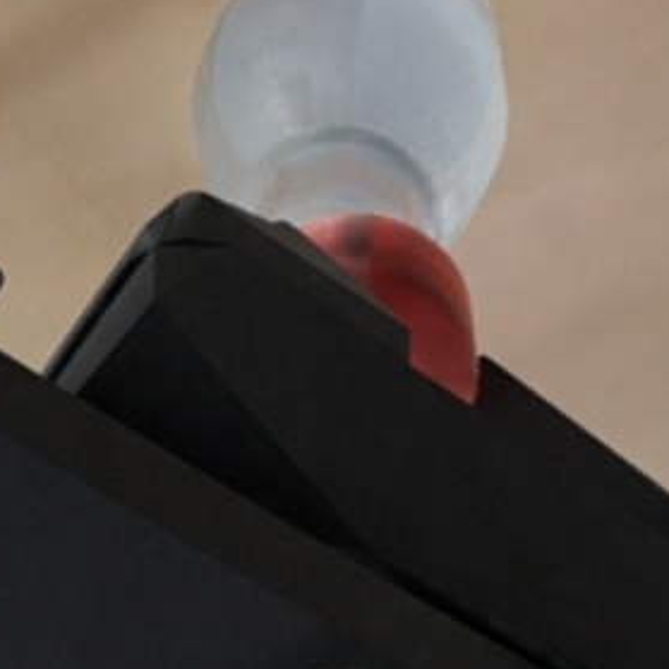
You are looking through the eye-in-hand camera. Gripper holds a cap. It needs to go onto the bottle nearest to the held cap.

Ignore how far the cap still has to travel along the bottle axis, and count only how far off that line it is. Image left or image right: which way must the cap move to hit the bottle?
Image left
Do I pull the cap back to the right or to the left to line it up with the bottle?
left
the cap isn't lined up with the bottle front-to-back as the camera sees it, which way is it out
back, away from the camera
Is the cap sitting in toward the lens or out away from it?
out
